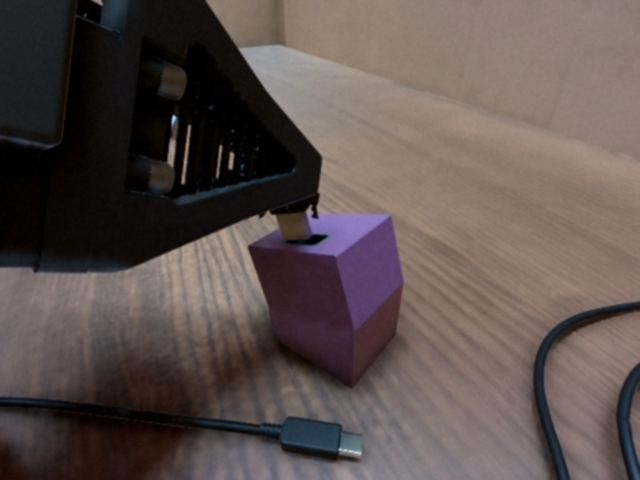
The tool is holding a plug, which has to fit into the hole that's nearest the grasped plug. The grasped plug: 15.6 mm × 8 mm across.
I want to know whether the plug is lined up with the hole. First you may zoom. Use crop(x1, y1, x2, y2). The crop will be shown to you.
crop(240, 170, 360, 290)
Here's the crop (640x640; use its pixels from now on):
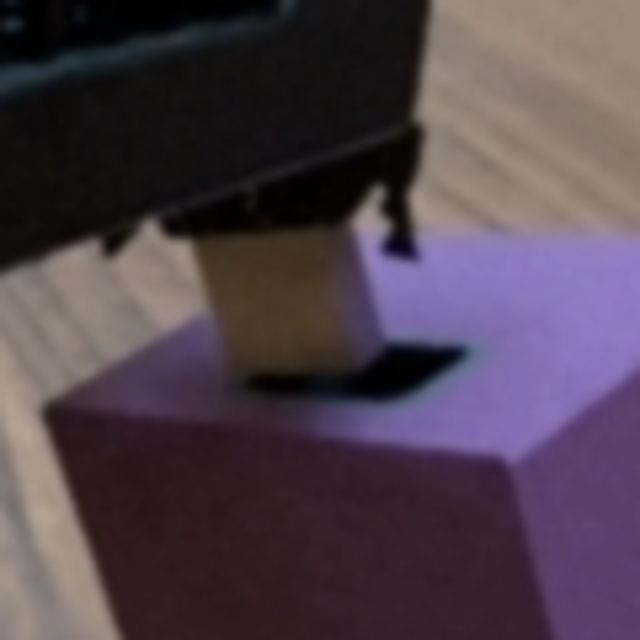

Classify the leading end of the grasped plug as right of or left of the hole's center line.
left

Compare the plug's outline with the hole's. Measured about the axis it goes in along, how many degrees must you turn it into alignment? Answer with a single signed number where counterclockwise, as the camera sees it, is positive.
-11 degrees

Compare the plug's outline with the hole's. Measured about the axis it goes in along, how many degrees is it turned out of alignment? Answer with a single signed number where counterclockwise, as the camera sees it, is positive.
+11 degrees

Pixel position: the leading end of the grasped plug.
x=307, y=360

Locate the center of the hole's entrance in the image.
x=354, y=368

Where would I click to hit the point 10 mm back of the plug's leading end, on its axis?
x=271, y=235

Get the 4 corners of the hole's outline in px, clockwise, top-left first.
x=231, y=389, x=316, y=337, x=482, y=347, x=397, y=404

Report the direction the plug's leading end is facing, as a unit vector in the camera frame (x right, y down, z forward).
[0.25, 0.91, 0.34]

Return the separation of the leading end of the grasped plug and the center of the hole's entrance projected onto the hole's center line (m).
0.0014

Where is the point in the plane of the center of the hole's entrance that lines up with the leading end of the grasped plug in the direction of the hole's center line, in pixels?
x=312, y=377

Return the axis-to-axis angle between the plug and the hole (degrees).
0

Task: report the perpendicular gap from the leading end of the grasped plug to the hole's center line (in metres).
0.0032
